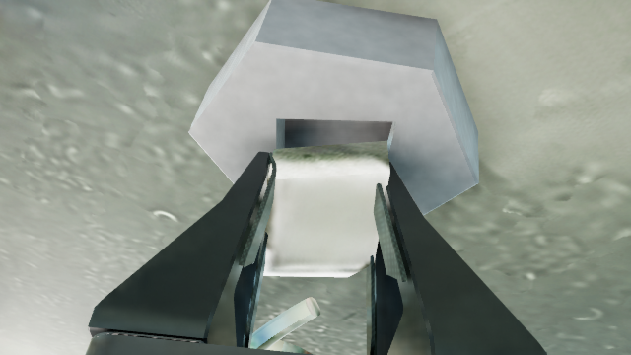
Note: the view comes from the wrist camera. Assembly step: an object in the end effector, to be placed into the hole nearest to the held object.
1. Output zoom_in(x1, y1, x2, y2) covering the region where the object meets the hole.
zoom_in(240, 90, 450, 300)
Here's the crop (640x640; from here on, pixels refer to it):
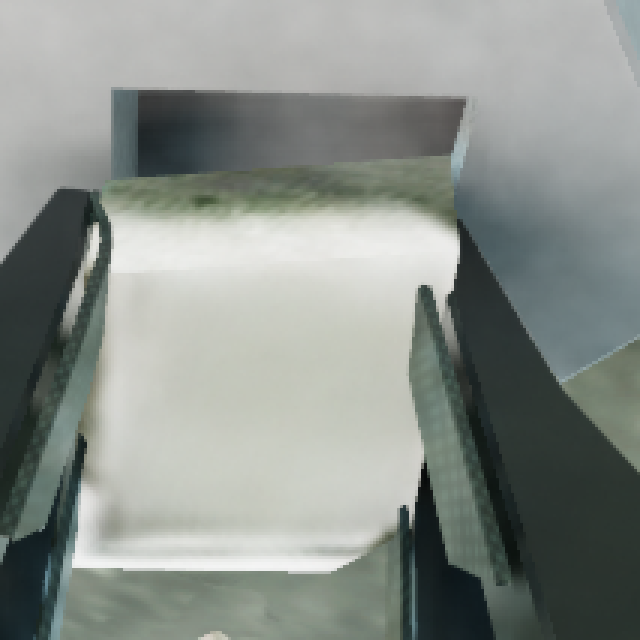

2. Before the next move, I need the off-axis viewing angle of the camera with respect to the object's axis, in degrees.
36.6°

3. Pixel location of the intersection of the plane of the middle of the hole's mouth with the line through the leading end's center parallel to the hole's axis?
(279, 212)

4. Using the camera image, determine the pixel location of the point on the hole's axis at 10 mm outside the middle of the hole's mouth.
(261, 282)

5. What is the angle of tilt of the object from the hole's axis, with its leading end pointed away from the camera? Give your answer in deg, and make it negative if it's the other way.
16.7

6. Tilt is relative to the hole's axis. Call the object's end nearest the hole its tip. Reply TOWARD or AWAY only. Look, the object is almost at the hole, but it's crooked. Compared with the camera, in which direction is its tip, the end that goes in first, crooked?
AWAY

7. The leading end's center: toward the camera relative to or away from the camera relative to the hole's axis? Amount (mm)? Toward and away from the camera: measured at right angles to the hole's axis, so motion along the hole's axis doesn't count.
Away, 0.2 mm

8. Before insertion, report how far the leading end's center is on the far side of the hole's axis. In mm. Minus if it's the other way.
0.2

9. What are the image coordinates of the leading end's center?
(259, 304)

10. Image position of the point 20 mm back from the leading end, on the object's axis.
(250, 433)

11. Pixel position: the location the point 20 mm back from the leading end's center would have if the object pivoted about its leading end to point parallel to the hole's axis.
(224, 469)

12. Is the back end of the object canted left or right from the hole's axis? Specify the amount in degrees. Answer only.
Right, 4.8°

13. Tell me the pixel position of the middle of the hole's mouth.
(277, 210)

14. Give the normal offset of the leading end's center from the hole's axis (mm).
0.4 mm
